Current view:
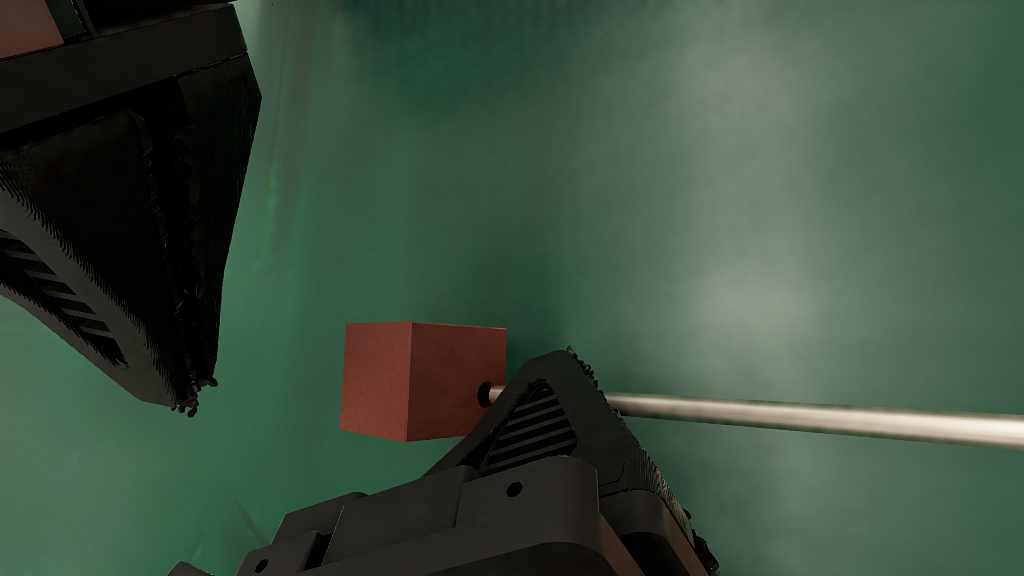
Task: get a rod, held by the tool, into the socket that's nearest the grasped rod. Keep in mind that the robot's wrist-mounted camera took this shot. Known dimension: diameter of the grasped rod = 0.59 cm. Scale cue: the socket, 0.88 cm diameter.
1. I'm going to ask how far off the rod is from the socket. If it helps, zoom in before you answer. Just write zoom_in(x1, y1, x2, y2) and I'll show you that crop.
zoom_in(460, 320, 560, 420)
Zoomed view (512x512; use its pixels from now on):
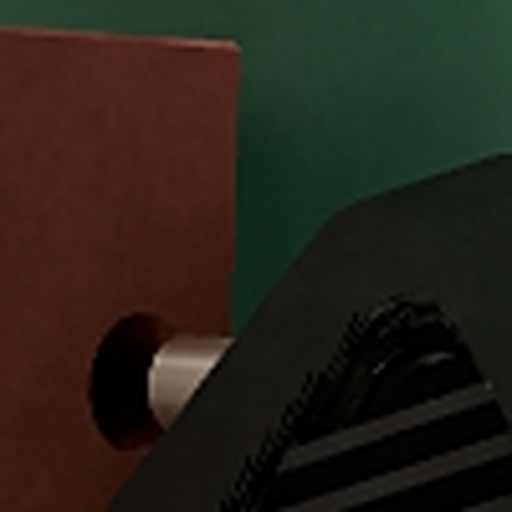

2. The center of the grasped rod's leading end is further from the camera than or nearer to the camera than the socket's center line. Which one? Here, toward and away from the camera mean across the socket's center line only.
nearer
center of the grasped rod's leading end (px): (175, 384)
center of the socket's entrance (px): (141, 383)
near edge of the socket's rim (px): (89, 378)
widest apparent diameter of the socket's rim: 144 px
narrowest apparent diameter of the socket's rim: 102 px
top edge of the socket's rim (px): (148, 312)
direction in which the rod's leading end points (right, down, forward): [-0.73, 0.07, 0.68]
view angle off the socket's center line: 44°
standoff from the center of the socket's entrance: 4.8 mm
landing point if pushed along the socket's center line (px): (121, 379)
